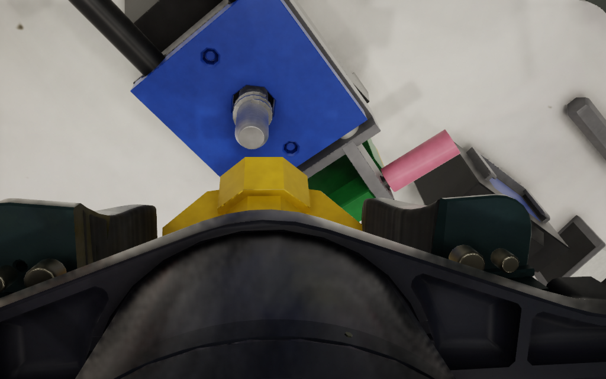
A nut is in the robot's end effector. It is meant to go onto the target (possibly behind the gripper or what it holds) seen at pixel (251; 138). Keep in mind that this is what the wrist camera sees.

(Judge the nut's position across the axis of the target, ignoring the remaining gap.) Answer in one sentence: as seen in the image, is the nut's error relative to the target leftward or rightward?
Its error is rightward.

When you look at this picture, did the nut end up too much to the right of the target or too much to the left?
right

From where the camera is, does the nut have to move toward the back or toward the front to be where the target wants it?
front

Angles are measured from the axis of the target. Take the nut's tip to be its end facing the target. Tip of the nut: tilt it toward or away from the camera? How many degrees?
Away, 10°

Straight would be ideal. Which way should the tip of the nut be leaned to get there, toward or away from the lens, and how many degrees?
Away from the lens, 10°

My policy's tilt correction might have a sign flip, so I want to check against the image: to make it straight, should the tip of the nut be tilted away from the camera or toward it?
The tip should be tilted away from the camera.
